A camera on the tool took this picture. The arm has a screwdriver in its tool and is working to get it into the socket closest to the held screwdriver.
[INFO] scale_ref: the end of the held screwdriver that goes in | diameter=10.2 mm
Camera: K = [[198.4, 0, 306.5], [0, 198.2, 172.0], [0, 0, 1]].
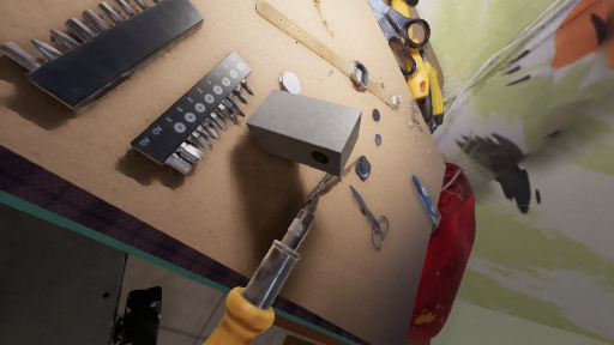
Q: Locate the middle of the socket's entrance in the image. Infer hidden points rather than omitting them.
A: (319, 157)
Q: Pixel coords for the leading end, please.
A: (319, 194)
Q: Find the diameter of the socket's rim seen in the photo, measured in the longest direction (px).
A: 19
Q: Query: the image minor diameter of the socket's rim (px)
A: 10
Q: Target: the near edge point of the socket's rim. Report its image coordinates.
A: (321, 153)
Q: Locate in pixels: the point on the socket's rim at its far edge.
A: (318, 162)
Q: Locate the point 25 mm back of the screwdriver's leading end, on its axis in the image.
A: (299, 227)
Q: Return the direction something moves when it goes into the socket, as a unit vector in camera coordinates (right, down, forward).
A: [0.44, -0.79, 0.41]
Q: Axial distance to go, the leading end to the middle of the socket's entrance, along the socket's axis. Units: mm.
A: 14.8 mm
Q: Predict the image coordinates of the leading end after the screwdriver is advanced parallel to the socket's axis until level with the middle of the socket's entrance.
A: (328, 176)
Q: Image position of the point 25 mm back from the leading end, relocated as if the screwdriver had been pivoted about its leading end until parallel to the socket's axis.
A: (302, 228)
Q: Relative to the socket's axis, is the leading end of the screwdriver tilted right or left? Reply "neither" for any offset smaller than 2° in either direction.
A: right
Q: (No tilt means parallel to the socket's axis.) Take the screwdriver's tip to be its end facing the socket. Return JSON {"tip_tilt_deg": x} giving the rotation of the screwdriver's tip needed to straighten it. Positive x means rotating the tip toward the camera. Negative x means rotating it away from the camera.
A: {"tip_tilt_deg": -7}
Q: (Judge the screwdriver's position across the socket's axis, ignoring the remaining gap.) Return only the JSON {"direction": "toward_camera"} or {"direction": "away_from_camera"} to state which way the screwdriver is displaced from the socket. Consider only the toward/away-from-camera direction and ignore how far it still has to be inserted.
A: {"direction": "away_from_camera"}
